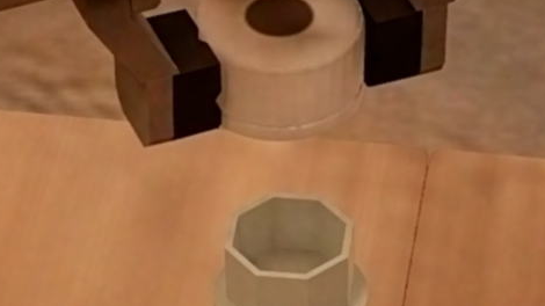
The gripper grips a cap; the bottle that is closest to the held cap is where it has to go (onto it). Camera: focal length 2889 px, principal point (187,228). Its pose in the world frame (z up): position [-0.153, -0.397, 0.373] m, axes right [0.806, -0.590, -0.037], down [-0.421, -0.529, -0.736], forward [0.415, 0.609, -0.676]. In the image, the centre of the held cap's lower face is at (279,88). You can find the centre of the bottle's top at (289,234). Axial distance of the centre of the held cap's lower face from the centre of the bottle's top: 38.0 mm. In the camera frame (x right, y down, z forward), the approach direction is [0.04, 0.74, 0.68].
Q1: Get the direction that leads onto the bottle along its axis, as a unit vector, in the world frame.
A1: [0.00, 0.00, -1.00]
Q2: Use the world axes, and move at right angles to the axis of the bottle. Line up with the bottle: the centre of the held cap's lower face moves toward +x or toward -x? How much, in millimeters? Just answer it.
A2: 1.5 mm +x
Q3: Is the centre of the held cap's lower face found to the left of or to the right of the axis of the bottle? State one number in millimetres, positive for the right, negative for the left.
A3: -1.4
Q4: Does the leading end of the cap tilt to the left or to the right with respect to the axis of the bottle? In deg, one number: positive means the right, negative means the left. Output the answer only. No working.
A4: -1
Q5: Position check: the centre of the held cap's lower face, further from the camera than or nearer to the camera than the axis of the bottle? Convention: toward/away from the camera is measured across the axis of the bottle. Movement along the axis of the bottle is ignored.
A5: Nearer
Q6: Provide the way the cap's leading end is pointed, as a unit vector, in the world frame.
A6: [-0.02, 0.00, -1.00]
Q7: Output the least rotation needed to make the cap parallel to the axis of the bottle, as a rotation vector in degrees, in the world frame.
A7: [0, -1, 0]
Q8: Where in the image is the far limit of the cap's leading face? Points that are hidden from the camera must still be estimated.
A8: (278,36)
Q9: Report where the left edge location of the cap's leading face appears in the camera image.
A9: (195,89)
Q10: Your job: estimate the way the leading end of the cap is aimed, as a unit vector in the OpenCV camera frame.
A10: [0.02, 0.74, 0.67]
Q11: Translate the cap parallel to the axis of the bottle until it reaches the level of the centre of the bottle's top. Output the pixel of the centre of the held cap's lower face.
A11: (282,237)
